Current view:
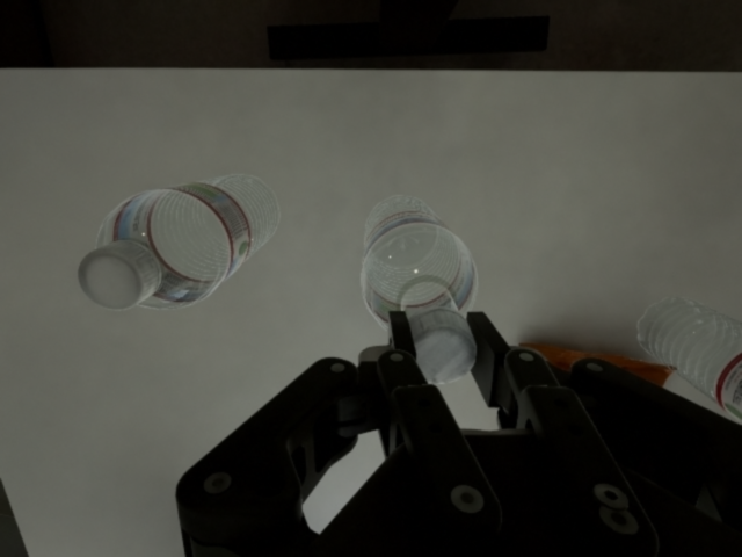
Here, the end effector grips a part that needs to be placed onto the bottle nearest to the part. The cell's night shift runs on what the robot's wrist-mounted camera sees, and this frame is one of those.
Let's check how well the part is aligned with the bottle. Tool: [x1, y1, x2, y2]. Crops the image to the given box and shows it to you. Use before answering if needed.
[350, 260, 490, 400]
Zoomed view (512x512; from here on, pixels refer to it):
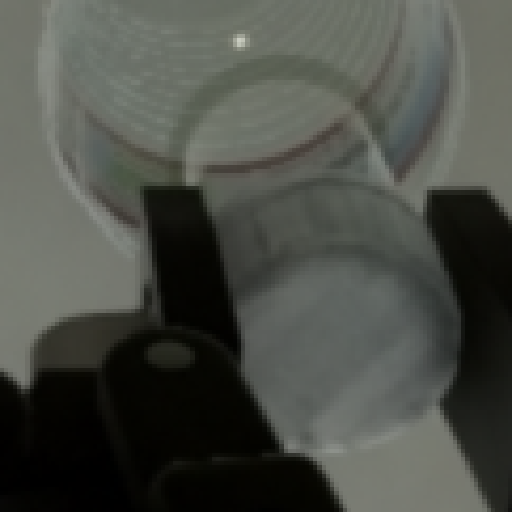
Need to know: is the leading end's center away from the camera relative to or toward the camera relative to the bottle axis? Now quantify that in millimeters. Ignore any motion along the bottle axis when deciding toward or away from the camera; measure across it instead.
3.2 mm away
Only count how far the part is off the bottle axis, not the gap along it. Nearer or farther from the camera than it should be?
farther
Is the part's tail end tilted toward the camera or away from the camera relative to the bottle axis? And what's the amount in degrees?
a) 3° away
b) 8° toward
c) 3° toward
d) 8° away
d
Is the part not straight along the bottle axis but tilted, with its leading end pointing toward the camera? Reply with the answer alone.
yes
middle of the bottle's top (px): (280, 167)
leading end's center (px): (312, 276)
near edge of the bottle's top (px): (244, 64)
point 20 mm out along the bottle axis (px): (302, 232)
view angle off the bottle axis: 23°
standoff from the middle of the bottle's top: 24.8 mm
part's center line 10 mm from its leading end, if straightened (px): (326, 318)
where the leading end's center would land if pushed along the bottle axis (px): (283, 190)
